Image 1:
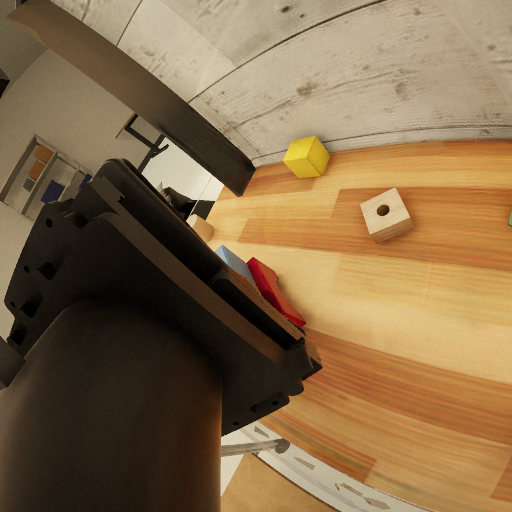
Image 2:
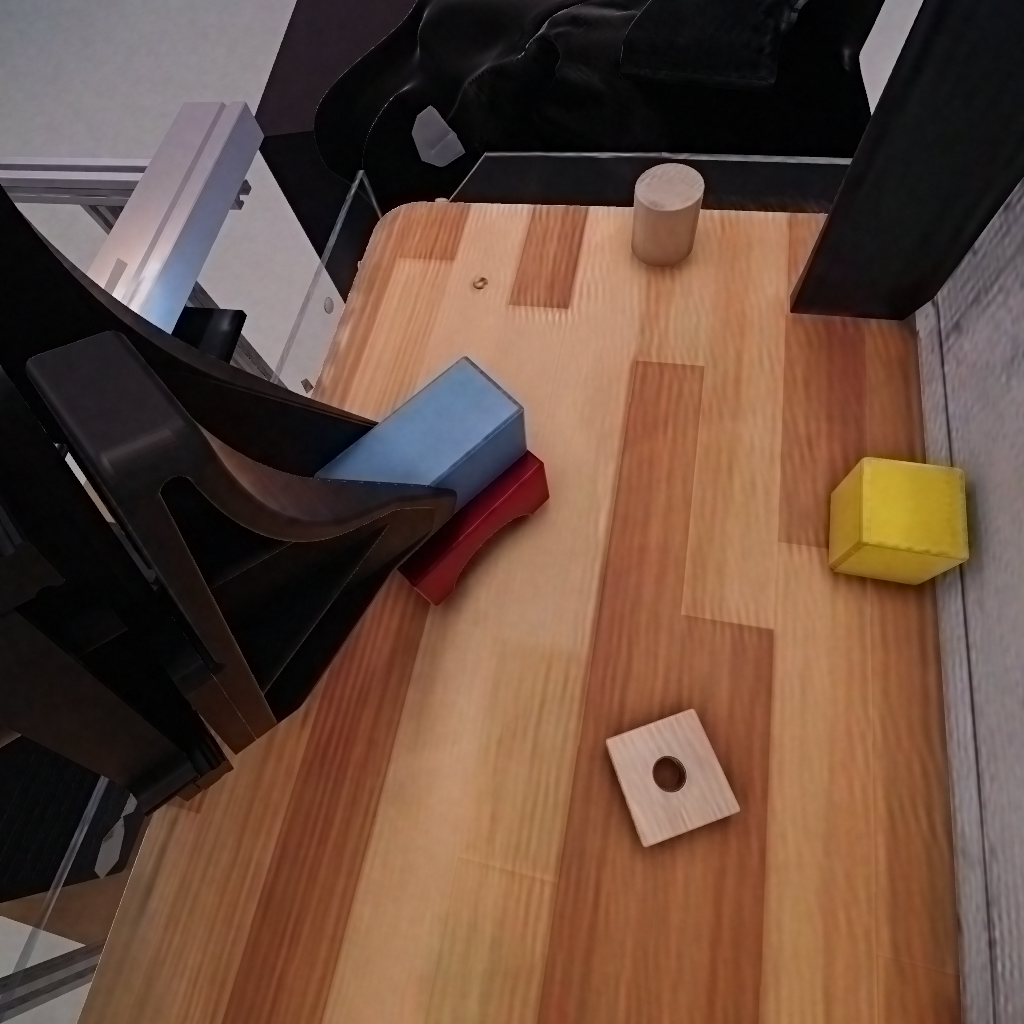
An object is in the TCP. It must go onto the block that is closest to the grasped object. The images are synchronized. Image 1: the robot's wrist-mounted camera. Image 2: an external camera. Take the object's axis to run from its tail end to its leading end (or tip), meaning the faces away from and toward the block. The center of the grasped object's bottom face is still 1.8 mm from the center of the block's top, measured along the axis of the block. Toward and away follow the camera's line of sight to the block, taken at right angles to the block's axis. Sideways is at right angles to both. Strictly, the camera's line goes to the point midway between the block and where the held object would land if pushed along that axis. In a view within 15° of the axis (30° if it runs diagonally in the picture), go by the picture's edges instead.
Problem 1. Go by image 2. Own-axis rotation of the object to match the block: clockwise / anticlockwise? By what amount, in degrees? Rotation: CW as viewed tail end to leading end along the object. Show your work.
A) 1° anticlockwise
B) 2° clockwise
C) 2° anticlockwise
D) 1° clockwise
Across its leading end, its midline runs from [367, 538] to [502, 425]
Matched to the block, that would run from [369, 540] to [500, 424]
So it's rolled about 2° clockwise
Answer: C
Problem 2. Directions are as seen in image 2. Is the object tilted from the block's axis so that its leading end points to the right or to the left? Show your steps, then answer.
Leading end at [436, 480]
20 mm back along its center line: [424, 453]
If it were straight, that would be at [420, 452]
The difference has a component of 2.9 px to the right
At about 3.27 px/mm, that's 2.9 / 3.27 = 0.9 mm
Its tail end leans asin(0.9 / 20) = 3° that way, so its leading end points to the left
Answer: left
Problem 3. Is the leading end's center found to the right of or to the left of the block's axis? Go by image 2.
left
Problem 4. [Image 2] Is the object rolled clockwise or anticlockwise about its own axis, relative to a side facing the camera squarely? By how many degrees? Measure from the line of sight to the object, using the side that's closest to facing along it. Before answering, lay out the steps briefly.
Across its leading end, its midline runs from [367, 538] to [502, 425]
Square to the camera, that would run from [354, 517] to [516, 444]
So it's rolled about 18° anticlockwise
Answer: anticlockwise, 18°
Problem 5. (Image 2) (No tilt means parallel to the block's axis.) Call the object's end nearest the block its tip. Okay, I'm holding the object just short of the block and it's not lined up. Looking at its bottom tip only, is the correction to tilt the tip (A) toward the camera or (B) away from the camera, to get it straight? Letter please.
A
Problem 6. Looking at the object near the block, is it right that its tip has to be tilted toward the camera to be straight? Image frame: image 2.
Yes
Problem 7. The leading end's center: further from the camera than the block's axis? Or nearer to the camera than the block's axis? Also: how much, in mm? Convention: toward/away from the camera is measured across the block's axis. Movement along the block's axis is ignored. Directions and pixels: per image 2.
further, 6.9 mm
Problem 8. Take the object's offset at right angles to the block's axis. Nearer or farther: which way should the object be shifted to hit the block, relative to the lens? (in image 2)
Nearer
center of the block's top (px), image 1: [252, 294]
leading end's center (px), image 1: [243, 300]
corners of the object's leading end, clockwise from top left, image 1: [221, 283], [246, 262], [272, 320], [240, 344]
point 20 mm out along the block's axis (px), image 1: [232, 284]
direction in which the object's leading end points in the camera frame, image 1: [0.60, 0.49, 0.63]
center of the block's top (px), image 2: [452, 495]
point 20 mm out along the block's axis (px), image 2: [437, 468]
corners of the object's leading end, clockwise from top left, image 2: [343, 510], [476, 401], [529, 450], [393, 568]
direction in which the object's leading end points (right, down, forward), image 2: [0.07, 0.36, 0.93]
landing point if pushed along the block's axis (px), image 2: [438, 482]
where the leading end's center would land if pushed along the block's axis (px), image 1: [245, 301]
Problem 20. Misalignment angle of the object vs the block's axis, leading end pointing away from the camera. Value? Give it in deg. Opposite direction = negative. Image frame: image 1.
0
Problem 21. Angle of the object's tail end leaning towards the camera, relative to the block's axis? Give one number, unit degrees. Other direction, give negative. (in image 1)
0
